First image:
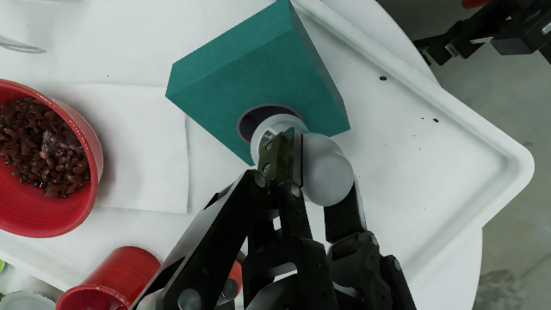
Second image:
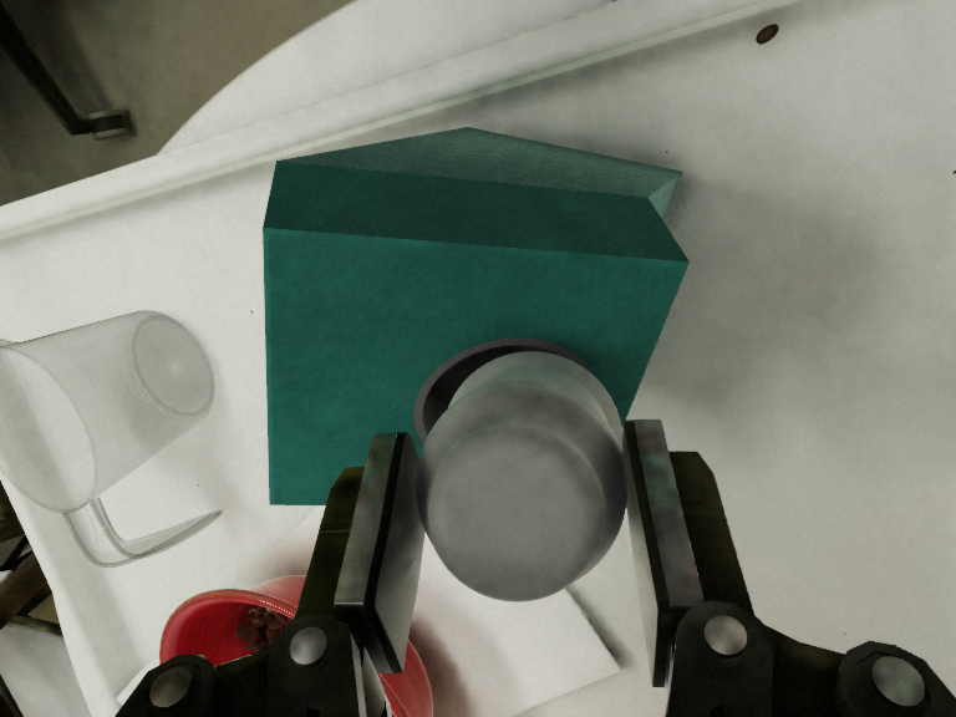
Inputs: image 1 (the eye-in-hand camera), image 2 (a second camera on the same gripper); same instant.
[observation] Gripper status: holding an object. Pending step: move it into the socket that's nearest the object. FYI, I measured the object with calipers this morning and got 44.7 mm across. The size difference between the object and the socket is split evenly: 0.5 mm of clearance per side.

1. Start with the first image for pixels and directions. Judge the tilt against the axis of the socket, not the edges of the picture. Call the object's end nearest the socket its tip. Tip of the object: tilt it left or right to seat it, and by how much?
Right by 20°

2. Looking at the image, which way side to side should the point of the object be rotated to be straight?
Right

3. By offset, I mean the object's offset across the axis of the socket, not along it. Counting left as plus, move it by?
6 mm

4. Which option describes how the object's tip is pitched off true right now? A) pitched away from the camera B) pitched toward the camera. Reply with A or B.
A

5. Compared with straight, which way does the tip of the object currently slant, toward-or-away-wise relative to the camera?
Away from the camera

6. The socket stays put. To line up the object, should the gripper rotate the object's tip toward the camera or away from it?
Rotate the tip 34° toward the camera.
